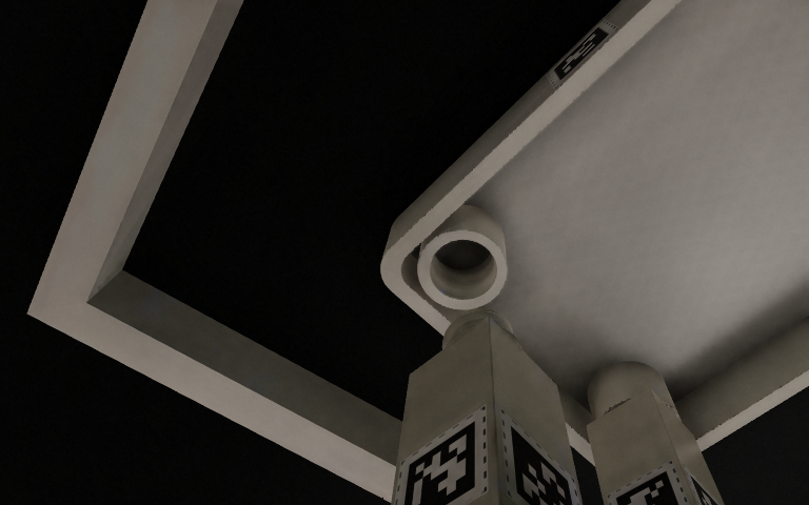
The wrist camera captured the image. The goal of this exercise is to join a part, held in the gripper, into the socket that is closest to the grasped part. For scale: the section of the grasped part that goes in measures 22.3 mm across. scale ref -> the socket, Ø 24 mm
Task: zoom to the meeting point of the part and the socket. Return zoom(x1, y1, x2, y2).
zoom(240, 130, 600, 490)
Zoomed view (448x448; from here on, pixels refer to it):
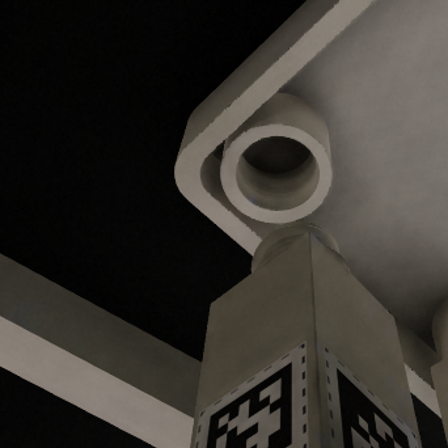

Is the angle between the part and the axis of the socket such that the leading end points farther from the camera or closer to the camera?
Farther

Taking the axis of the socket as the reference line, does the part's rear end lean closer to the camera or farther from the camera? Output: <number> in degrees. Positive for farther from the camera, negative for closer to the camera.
-1.7

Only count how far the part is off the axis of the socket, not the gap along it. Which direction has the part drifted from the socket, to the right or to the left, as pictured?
It has drifted to the right.

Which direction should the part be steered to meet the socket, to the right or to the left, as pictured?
It should be steered to the left.

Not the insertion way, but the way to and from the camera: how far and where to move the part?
6.3 mm closer to the camera

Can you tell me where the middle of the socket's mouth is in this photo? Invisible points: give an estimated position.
(277, 174)

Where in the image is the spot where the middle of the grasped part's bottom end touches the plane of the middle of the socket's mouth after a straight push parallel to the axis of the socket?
(298, 193)

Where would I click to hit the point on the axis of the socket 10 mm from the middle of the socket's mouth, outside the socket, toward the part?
(276, 190)

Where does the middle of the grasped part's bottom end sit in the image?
(299, 253)

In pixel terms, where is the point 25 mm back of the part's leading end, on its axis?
(301, 308)
